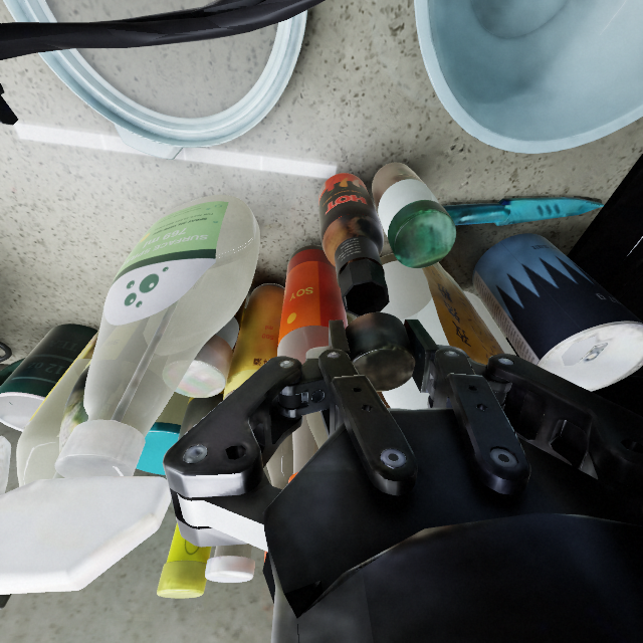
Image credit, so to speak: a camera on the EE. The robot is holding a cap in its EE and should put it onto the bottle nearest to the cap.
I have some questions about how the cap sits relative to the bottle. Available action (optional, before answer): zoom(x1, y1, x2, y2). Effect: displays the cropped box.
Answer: zoom(300, 240, 470, 410)
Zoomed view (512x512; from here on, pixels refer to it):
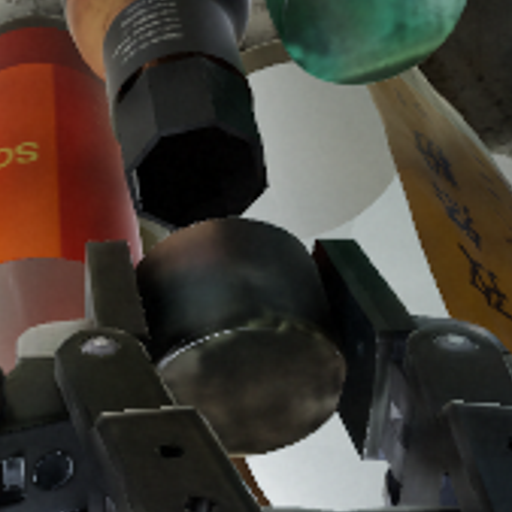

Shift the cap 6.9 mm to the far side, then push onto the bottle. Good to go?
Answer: No. That move goes the wrong way. Shift the cap 6.9 mm to the near side. Then push it straight on.
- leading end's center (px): [221, 289]
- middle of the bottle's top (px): [197, 178]
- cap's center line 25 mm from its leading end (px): [244, 398]
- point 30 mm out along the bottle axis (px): [220, 289]
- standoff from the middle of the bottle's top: 23.4 mm
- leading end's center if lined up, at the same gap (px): [215, 262]
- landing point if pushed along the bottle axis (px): [203, 205]
